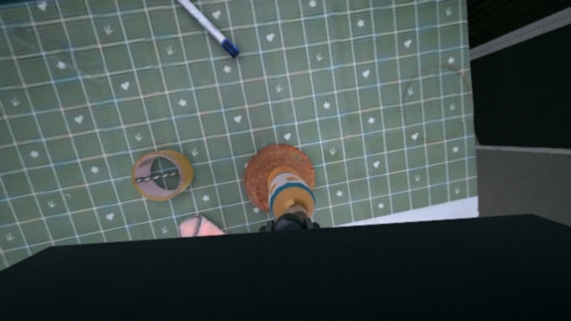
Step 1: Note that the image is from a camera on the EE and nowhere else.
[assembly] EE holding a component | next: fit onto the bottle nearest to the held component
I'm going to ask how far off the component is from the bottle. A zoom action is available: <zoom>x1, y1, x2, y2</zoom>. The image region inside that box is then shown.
<zoom>230, 160, 330, 260</zoom>
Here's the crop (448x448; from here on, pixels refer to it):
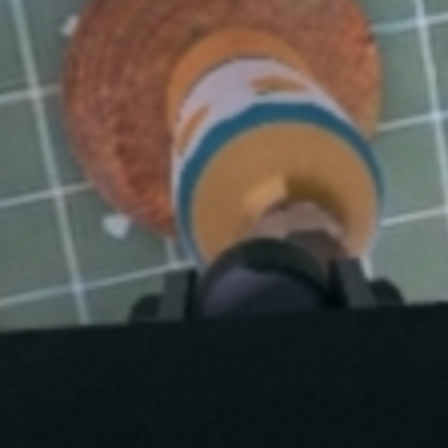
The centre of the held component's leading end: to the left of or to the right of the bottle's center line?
Left
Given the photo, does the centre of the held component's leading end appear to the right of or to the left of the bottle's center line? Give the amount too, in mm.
12 mm left
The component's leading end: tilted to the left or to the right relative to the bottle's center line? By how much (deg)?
4° right
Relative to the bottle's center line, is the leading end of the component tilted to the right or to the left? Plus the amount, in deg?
4° right
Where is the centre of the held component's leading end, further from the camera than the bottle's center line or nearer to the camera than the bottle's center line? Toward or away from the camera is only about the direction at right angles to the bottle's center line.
Nearer
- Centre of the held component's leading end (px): [264, 295]
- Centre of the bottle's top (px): [307, 269]
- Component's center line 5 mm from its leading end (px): [265, 306]
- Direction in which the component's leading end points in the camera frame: [-0.03, -0.14, 0.99]
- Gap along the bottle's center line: 16 mm
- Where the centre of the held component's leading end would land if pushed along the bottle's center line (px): [256, 266]
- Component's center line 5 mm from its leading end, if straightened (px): [266, 305]
